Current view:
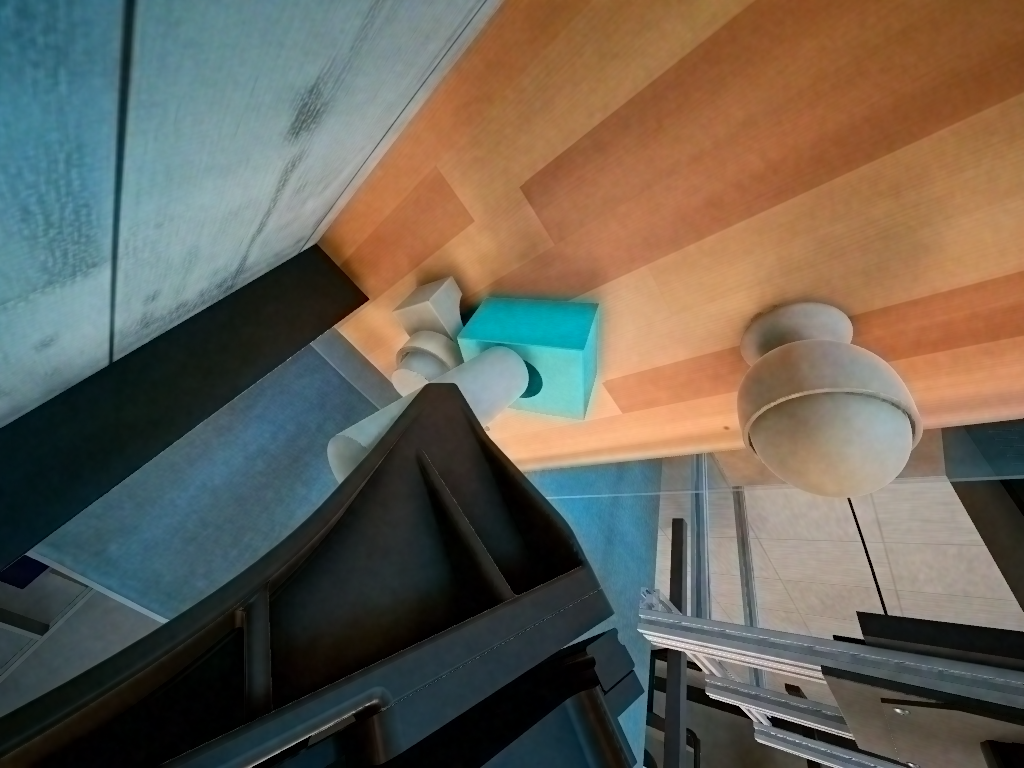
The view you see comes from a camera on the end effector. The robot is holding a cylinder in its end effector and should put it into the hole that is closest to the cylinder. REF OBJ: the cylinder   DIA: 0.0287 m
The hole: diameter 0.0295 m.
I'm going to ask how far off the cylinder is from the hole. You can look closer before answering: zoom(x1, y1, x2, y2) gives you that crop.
zoom(450, 310, 590, 450)
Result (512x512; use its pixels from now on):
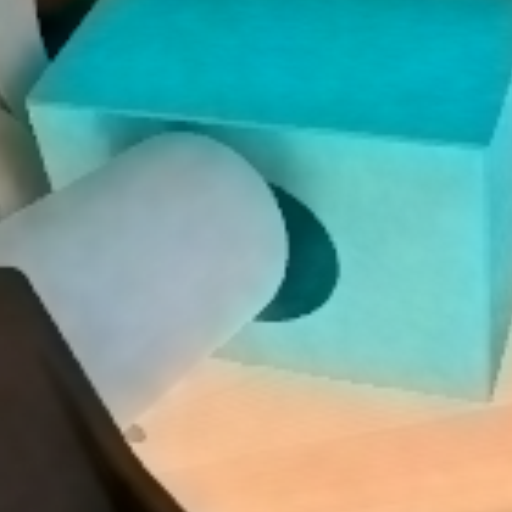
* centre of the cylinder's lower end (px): (196, 230)
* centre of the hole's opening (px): (241, 249)
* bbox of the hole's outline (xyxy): [147, 170, 339, 321]
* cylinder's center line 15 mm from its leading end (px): (138, 271)
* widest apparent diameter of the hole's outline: 203 px
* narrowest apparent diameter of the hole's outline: 136 px
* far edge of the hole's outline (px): (210, 306)
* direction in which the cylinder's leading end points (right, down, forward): [0.48, -0.38, 0.79]
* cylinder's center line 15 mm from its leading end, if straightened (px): (156, 305)
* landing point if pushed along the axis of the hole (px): (208, 206)

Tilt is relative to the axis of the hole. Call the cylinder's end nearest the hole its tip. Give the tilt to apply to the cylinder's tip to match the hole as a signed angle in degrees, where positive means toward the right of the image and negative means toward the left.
-15.6°

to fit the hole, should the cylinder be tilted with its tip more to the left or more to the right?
left

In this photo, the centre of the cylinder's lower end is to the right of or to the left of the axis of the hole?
left

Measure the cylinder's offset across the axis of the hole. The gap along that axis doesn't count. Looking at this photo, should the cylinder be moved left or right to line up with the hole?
It should be moved right.

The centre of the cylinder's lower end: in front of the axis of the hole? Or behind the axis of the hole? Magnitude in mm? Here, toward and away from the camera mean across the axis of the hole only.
5.0 mm in front

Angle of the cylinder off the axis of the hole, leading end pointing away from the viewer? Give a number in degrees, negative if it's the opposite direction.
13.6
